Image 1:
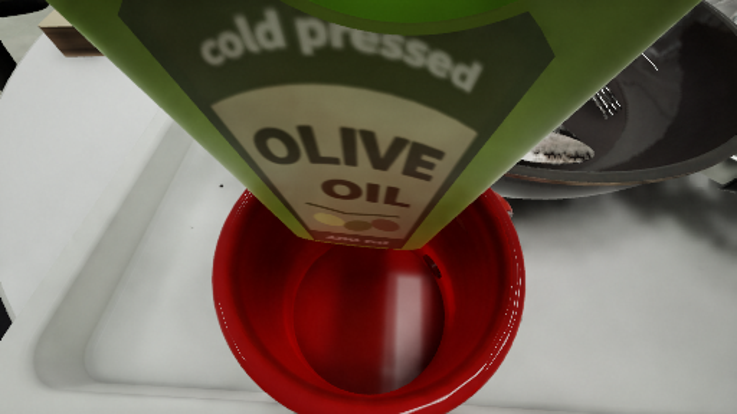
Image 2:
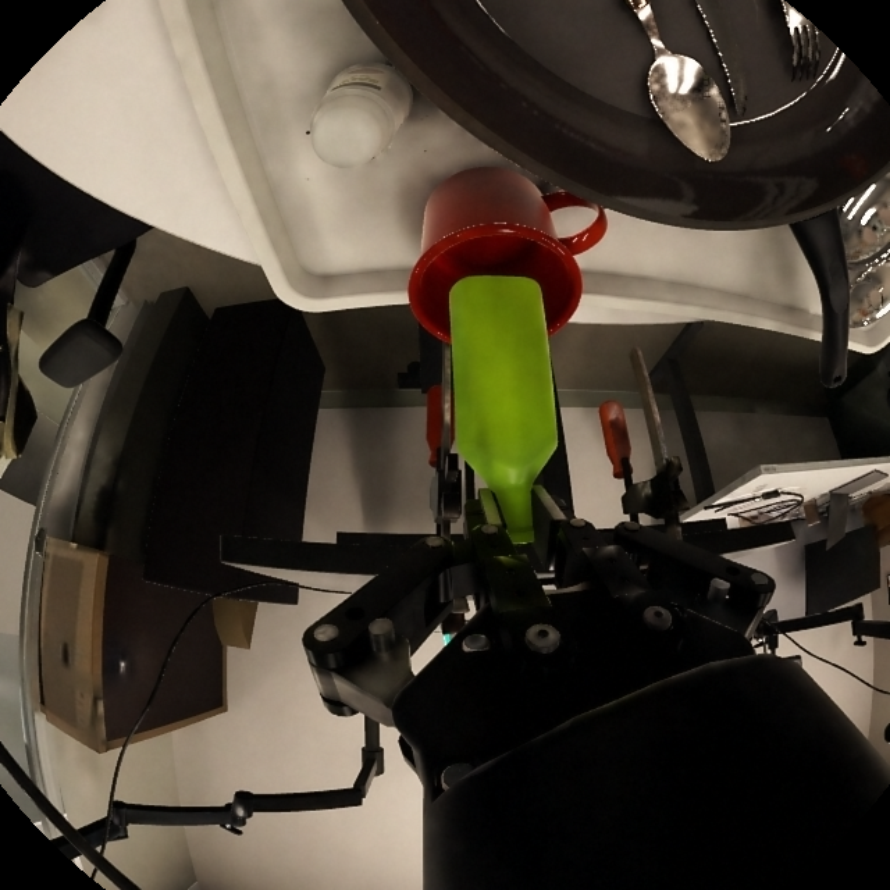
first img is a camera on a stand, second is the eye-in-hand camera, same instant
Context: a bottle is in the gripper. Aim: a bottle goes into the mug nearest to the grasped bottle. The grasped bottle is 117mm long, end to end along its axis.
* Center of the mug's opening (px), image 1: (368, 240)
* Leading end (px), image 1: (363, 199)
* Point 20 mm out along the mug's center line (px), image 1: (368, 202)
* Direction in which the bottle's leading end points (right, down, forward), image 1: [-0.02, 0.29, 0.96]
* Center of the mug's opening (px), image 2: (496, 299)
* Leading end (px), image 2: (494, 291)
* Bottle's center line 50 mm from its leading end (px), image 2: (503, 388)
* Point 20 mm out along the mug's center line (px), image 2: (499, 328)
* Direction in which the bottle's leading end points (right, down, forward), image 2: [-0.04, -0.99, 0.14]
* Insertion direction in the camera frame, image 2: [-0.01, -0.91, 0.41]
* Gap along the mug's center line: 5.3 mm
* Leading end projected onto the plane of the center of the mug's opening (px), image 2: (493, 284)
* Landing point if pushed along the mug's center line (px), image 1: (363, 209)
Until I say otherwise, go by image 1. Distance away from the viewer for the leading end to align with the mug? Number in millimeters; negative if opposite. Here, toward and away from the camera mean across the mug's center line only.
-10.9
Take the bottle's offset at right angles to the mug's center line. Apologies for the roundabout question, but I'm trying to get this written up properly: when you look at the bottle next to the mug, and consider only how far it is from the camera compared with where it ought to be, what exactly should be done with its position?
Move it closer to the camera
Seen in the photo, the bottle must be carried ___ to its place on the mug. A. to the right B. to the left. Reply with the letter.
A
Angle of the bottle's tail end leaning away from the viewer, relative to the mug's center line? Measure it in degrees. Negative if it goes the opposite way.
-16
